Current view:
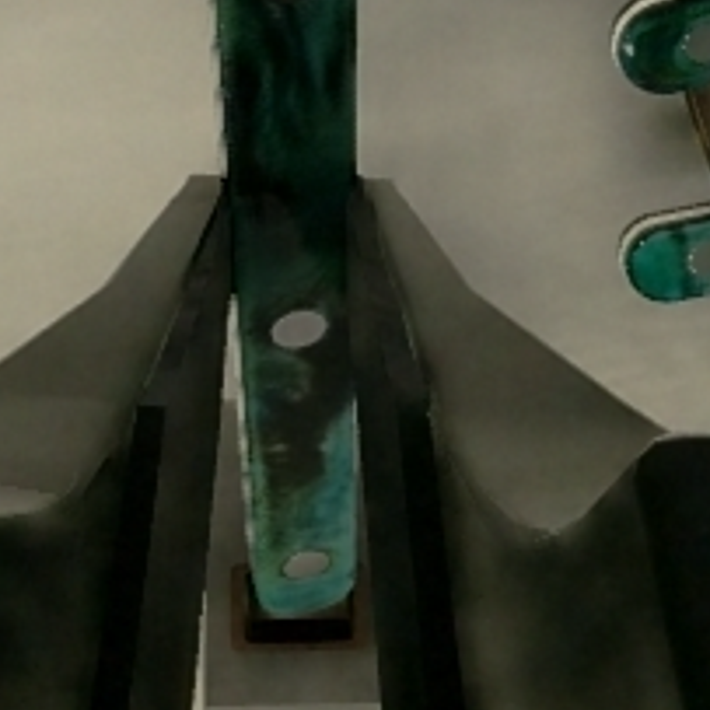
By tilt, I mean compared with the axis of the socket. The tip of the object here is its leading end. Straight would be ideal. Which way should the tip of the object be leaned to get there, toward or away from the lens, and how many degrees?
Away from the lens, 13°
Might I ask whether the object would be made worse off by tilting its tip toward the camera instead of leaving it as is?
Yes
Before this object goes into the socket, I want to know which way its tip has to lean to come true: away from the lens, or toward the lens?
Away from the lens
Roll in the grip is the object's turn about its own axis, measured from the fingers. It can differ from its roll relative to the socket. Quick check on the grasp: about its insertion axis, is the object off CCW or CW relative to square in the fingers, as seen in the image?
CCW
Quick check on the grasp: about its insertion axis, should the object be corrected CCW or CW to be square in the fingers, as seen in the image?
CW
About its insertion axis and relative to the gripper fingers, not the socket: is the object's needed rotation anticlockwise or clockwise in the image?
clockwise
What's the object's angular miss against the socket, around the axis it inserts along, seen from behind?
11 degrees counterclockwise
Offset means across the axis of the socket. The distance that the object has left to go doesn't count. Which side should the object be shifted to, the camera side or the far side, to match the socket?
The camera side, 1.7 mm.
